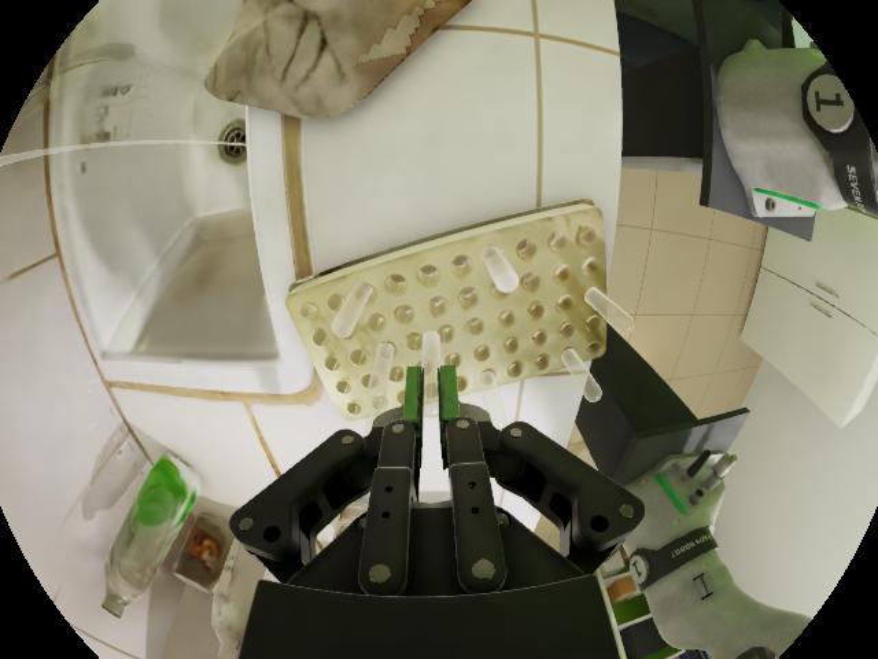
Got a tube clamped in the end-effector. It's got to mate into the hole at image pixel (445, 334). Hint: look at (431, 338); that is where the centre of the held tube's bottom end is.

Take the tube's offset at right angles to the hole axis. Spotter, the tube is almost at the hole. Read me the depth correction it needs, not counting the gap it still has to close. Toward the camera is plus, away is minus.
-3.7 mm
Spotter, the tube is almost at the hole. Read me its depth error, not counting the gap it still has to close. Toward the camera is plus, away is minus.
+3.7 mm
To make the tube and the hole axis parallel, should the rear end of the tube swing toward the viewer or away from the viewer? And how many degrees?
1.1 degrees away
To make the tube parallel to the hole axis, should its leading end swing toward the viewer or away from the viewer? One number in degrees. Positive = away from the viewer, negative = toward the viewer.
-1.1
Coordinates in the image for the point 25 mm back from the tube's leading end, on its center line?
(431, 359)
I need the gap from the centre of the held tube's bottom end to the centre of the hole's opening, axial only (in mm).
11.4
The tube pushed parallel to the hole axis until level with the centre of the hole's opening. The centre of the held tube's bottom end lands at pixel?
(431, 330)
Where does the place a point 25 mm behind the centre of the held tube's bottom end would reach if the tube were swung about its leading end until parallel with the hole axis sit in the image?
(431, 359)
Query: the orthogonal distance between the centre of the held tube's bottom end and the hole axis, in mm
9.8
